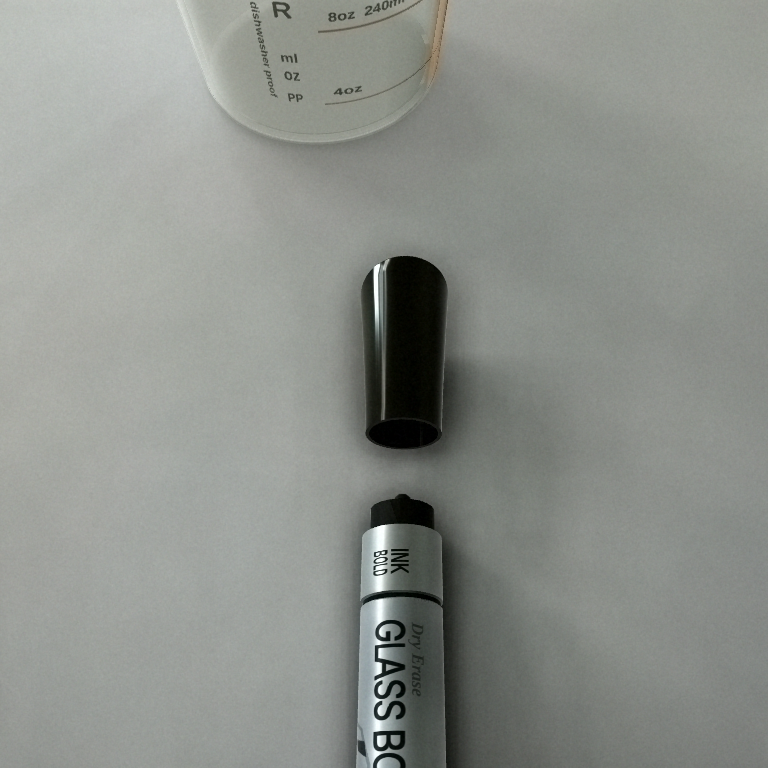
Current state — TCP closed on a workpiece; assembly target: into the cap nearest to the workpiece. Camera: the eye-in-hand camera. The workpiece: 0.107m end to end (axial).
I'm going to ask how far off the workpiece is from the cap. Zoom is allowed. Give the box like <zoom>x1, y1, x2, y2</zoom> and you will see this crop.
<zoom>210, 280, 660, 730</zoom>
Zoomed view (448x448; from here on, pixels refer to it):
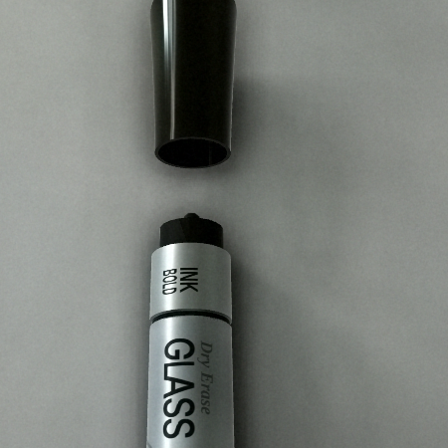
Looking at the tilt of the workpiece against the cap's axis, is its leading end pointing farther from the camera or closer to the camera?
Farther
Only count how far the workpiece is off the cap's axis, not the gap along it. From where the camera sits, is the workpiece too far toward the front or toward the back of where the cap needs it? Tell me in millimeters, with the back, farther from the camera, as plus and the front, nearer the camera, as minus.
+4.8 mm
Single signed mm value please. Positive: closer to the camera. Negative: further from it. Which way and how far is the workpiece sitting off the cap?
-4.8
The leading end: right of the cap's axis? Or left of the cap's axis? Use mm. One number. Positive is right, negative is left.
-0.2
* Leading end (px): [191, 213]
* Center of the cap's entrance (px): [192, 153]
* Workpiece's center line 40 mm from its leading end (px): [190, 412]
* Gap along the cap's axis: 11.6 mm
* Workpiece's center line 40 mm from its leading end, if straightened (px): [190, 414]
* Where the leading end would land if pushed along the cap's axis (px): [191, 162]
